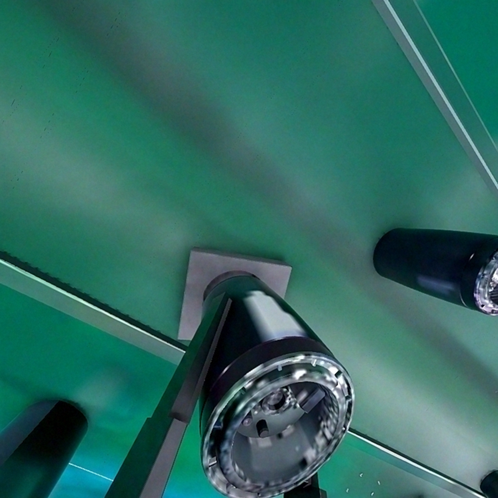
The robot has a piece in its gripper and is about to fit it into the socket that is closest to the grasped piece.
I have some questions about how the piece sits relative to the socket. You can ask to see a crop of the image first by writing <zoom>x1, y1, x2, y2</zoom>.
<zoom>60, 188, 370, 498</zoom>
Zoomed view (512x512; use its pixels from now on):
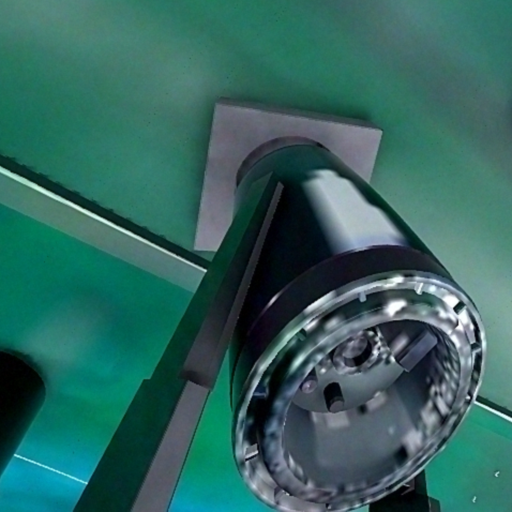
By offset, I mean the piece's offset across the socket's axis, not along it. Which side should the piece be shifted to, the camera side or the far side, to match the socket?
The far side, 3.4 mm.
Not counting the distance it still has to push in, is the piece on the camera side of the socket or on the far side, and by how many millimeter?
On the camera side, 3.4 mm.
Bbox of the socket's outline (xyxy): [233, 136, 342, 236]
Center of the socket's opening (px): (290, 188)
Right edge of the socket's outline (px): (342, 176)
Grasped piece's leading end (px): (297, 203)
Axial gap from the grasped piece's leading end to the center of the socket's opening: 24.3 mm
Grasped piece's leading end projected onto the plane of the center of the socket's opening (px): (293, 182)
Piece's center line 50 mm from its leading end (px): (324, 271)
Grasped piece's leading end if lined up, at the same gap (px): (293, 210)
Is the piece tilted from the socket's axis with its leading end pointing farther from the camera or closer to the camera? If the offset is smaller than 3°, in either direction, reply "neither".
neither
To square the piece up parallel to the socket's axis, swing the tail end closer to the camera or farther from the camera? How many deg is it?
Farther, 1°
